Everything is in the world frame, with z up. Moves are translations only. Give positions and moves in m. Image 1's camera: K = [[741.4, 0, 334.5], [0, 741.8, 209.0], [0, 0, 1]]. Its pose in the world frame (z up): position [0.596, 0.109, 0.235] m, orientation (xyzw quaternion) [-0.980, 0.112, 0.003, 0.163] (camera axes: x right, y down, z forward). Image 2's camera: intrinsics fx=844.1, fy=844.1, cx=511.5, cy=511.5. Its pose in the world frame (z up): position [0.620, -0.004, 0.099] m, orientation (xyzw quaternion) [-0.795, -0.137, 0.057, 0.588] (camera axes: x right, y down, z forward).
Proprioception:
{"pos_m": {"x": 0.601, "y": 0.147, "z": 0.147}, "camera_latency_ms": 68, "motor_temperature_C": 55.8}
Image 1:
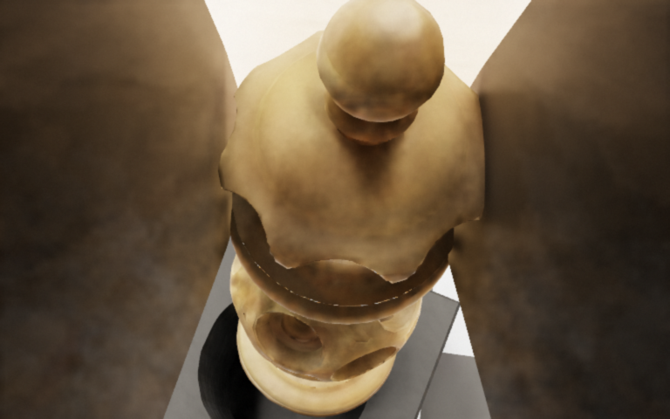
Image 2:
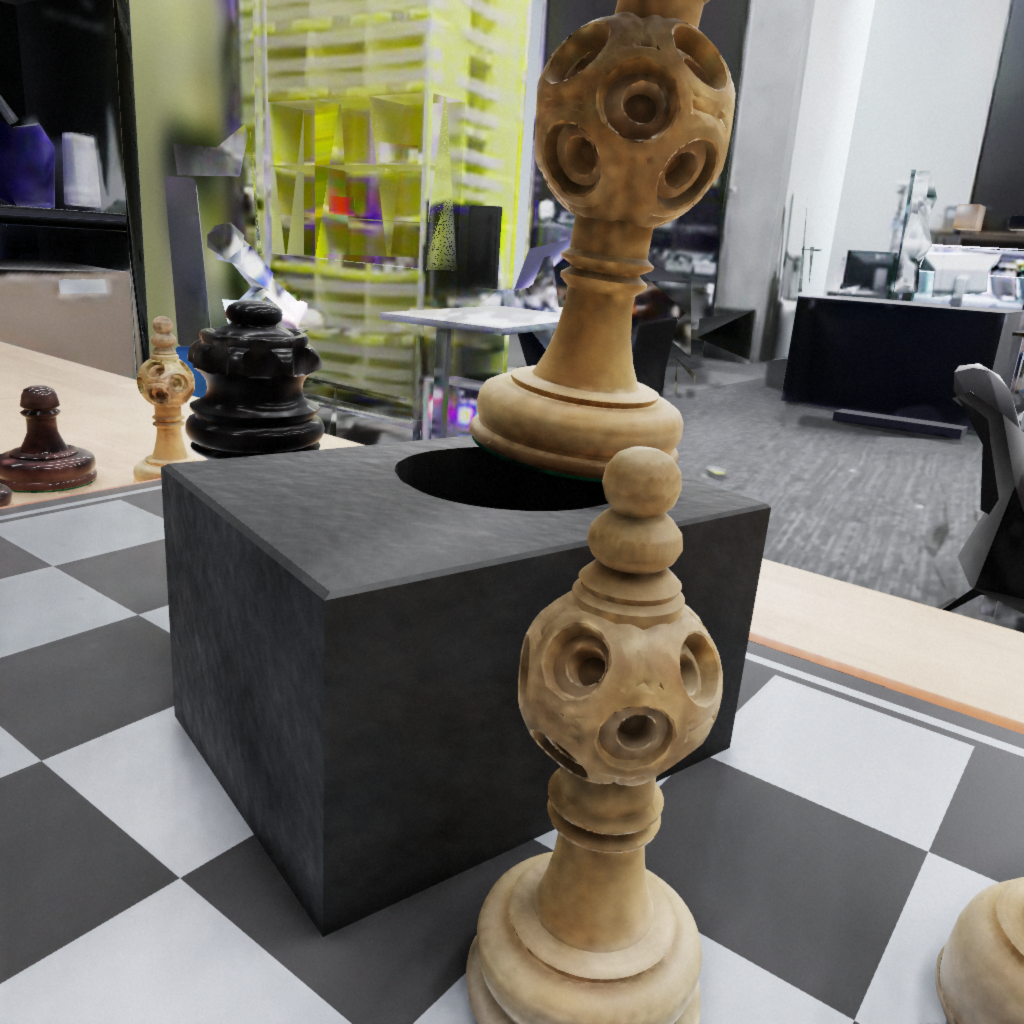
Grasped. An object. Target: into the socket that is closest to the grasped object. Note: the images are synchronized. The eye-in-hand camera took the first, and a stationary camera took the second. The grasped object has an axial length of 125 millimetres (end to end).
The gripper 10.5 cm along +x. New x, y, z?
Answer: {"x": 0.706, "y": 0.147, "z": 0.147}

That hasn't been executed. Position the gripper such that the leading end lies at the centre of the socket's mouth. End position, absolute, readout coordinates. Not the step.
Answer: {"x": 0.592, "y": 0.142, "z": 0.143}
